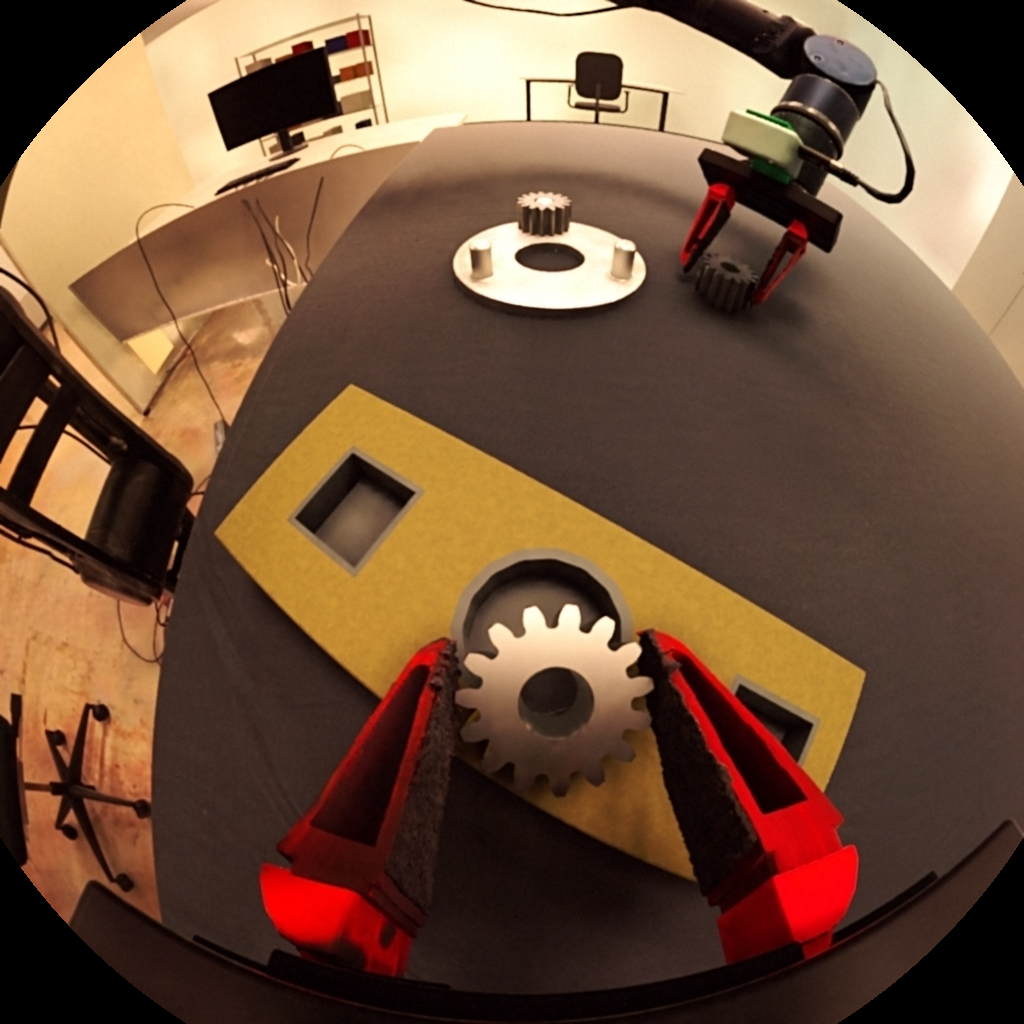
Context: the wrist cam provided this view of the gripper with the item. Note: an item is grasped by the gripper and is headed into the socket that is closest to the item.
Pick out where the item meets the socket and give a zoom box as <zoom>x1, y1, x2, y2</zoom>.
<zoom>300, 470, 780, 950</zoom>
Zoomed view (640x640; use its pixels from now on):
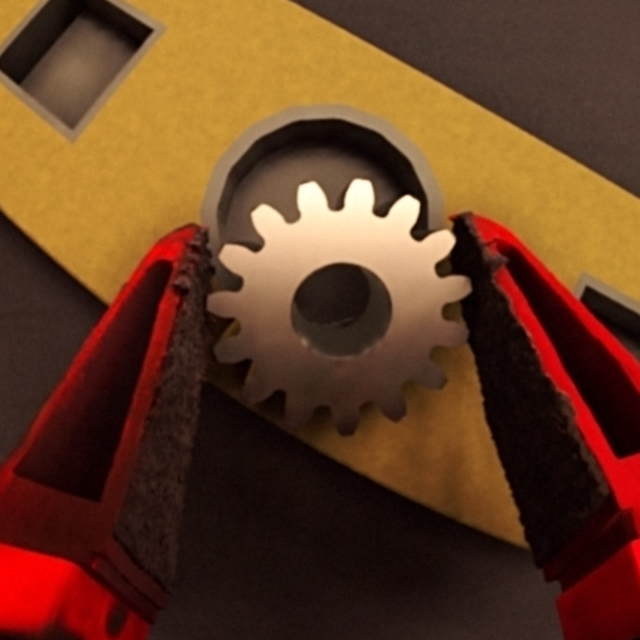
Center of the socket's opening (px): (323, 217)
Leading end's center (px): (332, 293)
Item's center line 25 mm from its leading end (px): (341, 311)
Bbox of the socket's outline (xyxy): [218, 118, 428, 322]
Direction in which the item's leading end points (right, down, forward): [0.03, 0.31, 0.95]
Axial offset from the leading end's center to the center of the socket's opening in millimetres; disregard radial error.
Hard to tell from nearly end-on: roughly 0 to 10 mm. A side view would help.
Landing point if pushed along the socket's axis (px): (331, 294)
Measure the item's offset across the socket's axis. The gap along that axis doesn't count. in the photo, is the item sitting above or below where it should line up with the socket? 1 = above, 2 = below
2
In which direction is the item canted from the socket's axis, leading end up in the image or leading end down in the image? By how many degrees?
Up, 9°
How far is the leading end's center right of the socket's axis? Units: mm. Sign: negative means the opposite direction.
1
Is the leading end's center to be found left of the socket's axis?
No
